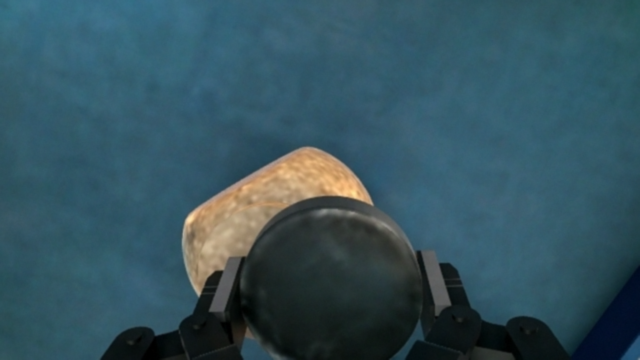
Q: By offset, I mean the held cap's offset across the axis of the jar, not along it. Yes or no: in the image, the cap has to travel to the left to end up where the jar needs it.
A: Yes
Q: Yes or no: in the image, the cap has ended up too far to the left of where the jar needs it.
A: No
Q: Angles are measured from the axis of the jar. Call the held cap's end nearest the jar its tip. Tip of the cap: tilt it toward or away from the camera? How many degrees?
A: Away, 4°
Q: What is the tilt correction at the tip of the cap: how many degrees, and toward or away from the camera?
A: 4° away from the camera
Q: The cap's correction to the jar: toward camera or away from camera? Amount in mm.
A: Away from camera, 6.3 mm.
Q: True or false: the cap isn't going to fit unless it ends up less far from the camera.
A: False
